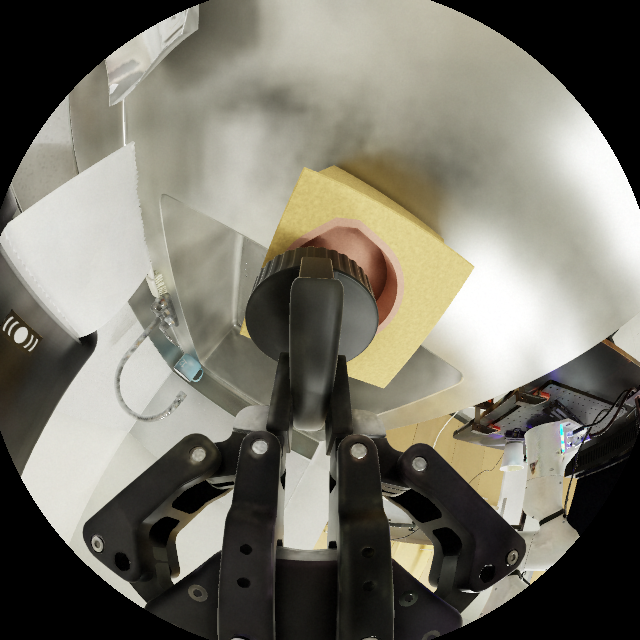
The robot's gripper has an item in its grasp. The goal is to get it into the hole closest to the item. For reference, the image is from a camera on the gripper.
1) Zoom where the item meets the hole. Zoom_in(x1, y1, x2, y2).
zoom_in(160, 170, 430, 440)
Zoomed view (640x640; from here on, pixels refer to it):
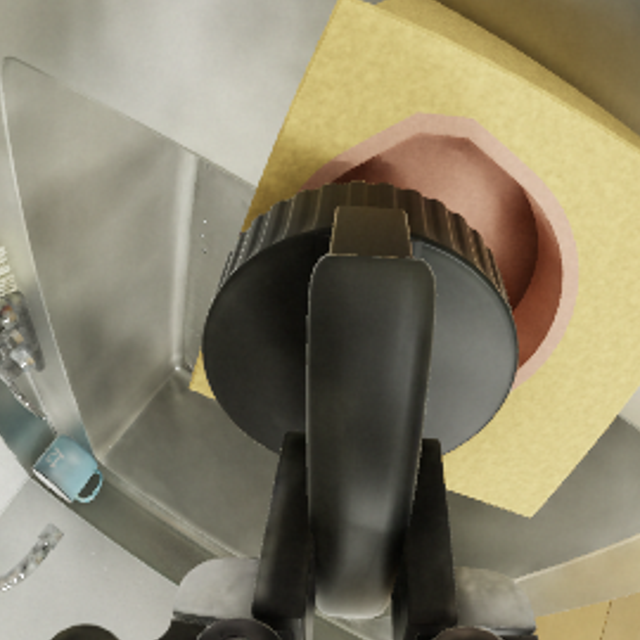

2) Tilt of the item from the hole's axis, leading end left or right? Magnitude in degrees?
left, 3°

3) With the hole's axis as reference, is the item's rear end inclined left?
no

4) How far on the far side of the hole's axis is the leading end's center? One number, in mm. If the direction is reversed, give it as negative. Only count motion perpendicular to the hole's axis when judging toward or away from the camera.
+4.2

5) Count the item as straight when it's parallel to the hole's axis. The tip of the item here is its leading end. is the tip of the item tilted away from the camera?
no

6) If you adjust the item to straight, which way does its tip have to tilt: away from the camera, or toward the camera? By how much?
Away from the camera, 9 degrees

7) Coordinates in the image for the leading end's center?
(361, 314)

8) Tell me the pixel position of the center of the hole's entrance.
(425, 289)

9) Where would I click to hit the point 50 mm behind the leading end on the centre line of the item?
(356, 481)

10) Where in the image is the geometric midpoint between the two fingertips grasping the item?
(358, 469)

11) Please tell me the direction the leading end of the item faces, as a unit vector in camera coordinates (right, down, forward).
[-0.01, -0.63, 0.77]

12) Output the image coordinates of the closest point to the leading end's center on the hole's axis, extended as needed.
(426, 301)
